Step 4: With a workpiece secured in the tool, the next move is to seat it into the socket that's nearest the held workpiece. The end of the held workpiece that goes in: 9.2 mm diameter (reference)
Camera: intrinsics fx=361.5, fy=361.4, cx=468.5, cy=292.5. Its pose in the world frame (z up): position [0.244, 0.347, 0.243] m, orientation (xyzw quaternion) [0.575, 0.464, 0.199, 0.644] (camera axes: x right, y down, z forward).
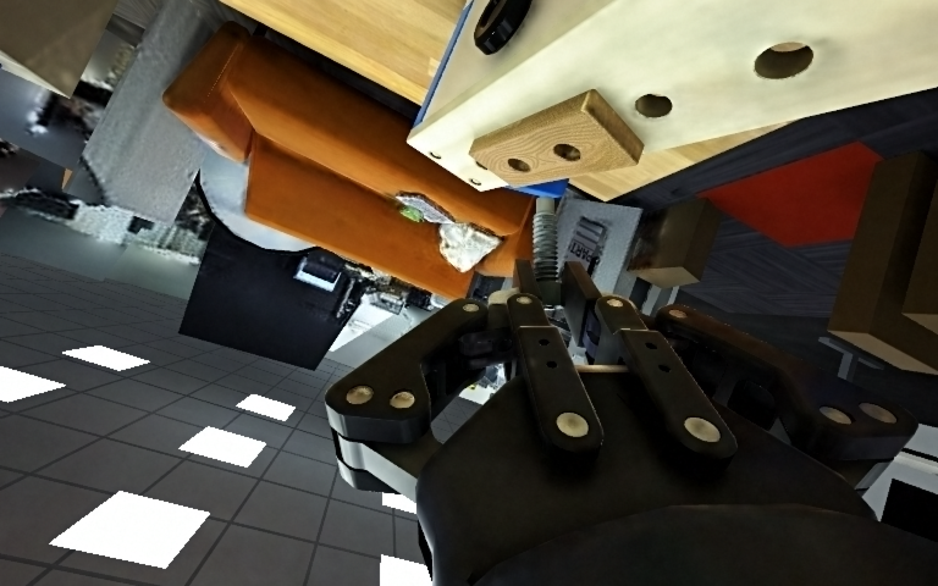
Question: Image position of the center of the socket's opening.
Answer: (566, 152)

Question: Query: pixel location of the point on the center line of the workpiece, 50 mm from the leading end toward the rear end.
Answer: (545, 302)

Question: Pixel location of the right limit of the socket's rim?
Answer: (580, 157)

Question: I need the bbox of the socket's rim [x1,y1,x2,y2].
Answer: [553, 144, 580, 160]

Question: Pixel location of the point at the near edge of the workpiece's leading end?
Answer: (546, 195)

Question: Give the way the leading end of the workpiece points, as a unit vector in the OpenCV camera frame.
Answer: [0.03, -0.98, 0.18]

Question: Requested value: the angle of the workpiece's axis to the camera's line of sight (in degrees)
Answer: 65°

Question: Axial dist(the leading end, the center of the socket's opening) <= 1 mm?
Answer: No

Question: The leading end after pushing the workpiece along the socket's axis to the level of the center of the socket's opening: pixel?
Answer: (563, 152)

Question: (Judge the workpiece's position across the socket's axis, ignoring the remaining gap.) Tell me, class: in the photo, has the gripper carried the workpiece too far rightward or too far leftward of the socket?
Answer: It has carried it too far leftward.

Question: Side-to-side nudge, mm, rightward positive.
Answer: 2 mm

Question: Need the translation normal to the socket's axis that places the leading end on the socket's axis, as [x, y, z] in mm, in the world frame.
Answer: [0.2, 1.8, 0.0]

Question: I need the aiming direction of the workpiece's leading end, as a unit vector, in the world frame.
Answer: [-0.11, -0.33, -0.94]

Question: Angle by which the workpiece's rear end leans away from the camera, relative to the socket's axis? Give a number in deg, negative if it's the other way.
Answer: -4

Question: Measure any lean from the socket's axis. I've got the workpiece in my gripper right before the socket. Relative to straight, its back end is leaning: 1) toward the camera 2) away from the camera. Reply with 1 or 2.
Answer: 1

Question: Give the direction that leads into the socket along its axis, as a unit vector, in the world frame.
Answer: [0.00, 0.00, -1.00]

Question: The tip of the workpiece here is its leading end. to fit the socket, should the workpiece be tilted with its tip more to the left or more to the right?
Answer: right

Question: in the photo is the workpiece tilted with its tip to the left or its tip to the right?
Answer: left

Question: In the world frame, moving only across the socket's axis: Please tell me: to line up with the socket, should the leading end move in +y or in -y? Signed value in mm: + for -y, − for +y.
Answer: -2

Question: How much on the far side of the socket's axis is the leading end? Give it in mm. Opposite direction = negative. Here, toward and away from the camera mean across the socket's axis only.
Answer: +1

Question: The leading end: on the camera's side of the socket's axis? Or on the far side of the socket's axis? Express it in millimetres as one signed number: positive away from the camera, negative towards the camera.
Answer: +1
